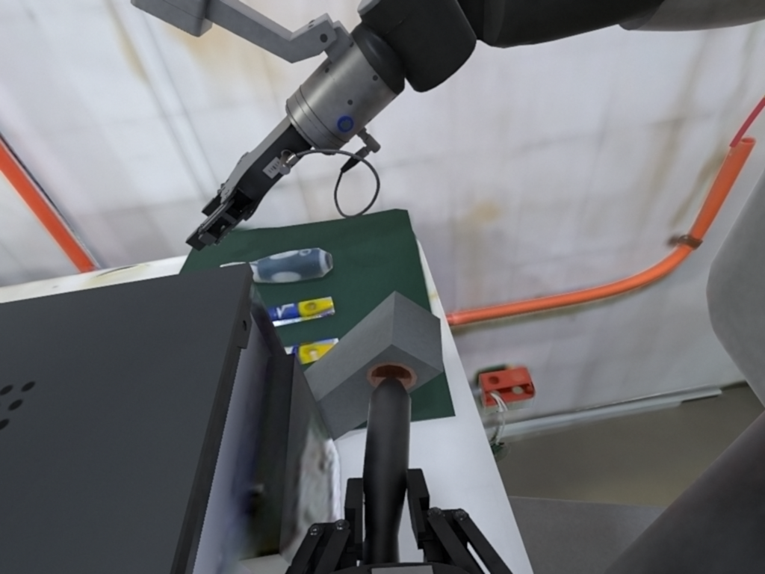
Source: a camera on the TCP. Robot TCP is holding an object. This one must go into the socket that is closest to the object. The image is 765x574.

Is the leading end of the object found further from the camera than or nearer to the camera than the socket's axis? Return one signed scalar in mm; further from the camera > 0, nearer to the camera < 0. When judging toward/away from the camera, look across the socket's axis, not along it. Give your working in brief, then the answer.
Leading end at [391, 384], socket at [391, 377]
Gap along the axis ≈ 1.3 mm
Pushed straight in, it lands at [391, 382]
Its miss has a component of 5.3 px further from the camera
Scale that way ≈ 0.98 px/mm
Offset = 5.3 / 0.98 = 5.4 mm
Final answer: 5.4
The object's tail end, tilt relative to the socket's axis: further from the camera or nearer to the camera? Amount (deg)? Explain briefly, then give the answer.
If it were straight, the object would be seen about 56° from end-on
It's seen about 56° from end-on
Its tail end leans 56 - 56 = 0°
Final answer: 0°
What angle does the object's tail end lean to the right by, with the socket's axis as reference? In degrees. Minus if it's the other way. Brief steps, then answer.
Leading end at [391, 384]
50 mm back along its center line: [385, 470]
If it were straight, that would be at [386, 470]
The difference has a component of 0.1 px to the left
At about 2.01 px/mm, that's 0.1 / 2.01 = 0.0 mm
Its tail end leans asin(0.0 / 50) = 0° that way
Final answer: 0
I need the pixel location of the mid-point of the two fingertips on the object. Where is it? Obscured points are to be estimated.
[384, 486]
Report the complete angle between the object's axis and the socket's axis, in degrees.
0
